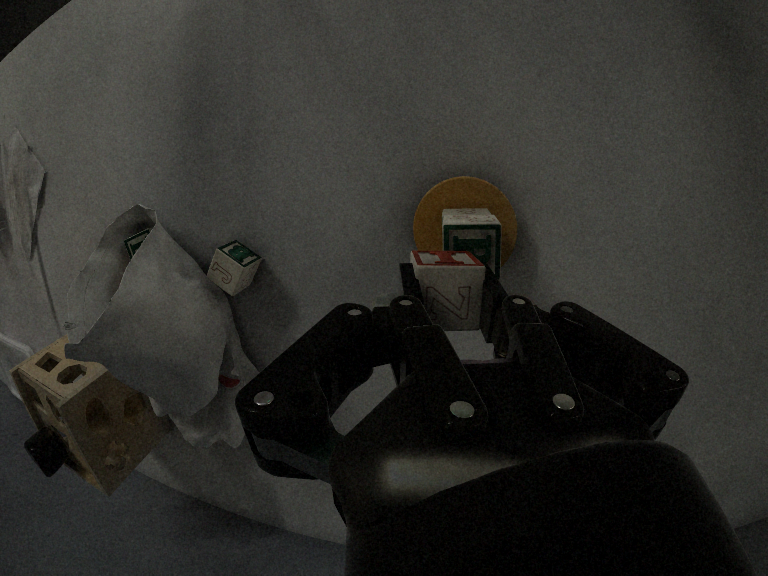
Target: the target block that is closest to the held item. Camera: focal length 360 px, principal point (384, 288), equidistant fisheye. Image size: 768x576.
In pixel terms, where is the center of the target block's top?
(472, 252)

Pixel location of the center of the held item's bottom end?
(439, 279)

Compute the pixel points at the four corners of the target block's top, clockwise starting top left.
(441, 223), (502, 223), (500, 280), (443, 280)

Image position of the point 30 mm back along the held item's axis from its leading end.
(449, 299)

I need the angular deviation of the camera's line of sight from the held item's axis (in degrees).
19 degrees

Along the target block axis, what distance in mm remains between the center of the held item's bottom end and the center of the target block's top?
Can't tell exactly when looking along the axis: roughly 0 to 9 mm. A look from the side would help.

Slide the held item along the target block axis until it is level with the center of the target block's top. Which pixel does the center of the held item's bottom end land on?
(439, 276)

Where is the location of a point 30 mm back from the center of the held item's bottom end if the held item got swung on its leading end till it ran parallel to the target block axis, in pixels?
(436, 301)

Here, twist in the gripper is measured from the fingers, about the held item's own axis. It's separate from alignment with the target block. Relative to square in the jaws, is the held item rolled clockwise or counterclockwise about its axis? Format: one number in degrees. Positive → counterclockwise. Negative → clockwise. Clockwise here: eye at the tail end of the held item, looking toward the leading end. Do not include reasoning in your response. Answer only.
0

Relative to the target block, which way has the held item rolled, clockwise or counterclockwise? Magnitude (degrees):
Clockwise, 4 degrees

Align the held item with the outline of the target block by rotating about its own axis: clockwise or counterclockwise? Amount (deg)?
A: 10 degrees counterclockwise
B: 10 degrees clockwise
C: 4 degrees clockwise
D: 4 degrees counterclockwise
D

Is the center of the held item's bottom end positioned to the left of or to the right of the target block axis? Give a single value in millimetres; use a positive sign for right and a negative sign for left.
-17.2

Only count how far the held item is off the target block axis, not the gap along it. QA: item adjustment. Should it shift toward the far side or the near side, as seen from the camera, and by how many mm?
Near side, 12.3 mm

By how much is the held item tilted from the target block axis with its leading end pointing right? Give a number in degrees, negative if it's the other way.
-11
